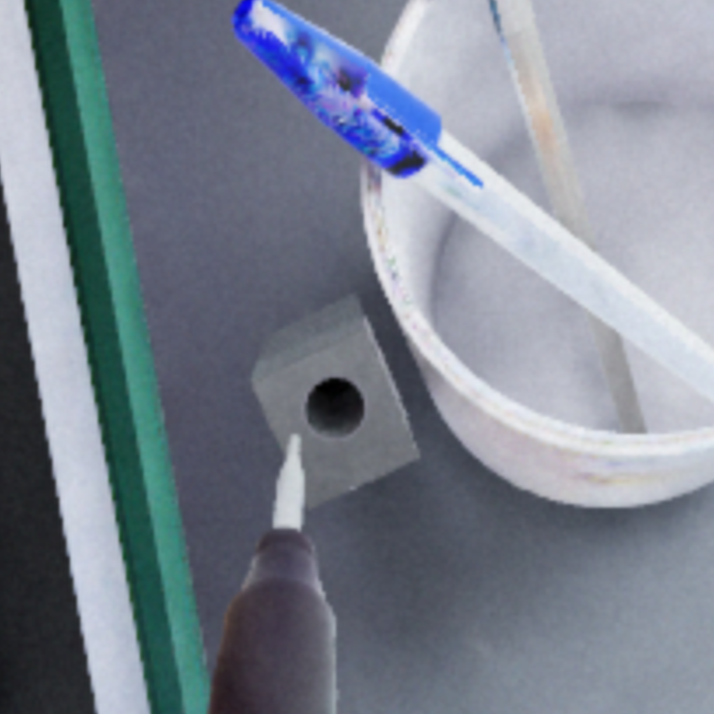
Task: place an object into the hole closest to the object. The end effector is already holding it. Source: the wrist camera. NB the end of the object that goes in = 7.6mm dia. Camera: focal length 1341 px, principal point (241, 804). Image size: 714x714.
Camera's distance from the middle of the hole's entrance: 20.0 cm
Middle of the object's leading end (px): (294, 435)
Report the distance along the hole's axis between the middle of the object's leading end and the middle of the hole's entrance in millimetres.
Unclear when looking along the axis: probably 0 to 16 mm. A side view would help.
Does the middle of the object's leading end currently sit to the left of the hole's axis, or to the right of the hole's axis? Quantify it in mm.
Left, 6 mm
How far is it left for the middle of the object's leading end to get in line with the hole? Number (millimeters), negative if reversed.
-6
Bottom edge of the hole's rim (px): (334, 439)
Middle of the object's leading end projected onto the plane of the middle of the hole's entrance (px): (295, 426)
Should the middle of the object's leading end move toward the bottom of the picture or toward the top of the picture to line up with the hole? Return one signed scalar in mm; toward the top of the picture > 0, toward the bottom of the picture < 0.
3
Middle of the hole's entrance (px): (335, 408)
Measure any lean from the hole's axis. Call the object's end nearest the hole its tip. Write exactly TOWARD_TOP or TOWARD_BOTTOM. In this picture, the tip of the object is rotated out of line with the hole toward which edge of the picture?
TOWARD_TOP
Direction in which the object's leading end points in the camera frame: [0.06, -0.61, 0.79]
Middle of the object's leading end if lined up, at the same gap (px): (335, 416)
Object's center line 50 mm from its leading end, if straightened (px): (288, 520)
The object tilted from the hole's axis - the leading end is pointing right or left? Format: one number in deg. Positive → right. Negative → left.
0.8
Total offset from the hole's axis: 6 mm
